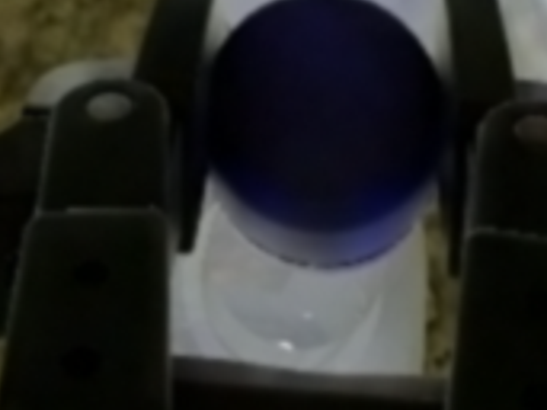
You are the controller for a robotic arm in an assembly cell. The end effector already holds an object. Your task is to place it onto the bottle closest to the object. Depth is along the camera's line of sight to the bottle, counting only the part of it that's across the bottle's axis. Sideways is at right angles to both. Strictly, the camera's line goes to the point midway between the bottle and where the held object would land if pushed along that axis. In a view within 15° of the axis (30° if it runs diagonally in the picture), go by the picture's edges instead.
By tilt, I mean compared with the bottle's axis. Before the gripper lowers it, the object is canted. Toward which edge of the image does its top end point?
Left
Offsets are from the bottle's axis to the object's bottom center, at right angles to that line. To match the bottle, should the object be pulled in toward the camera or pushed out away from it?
Pulled in
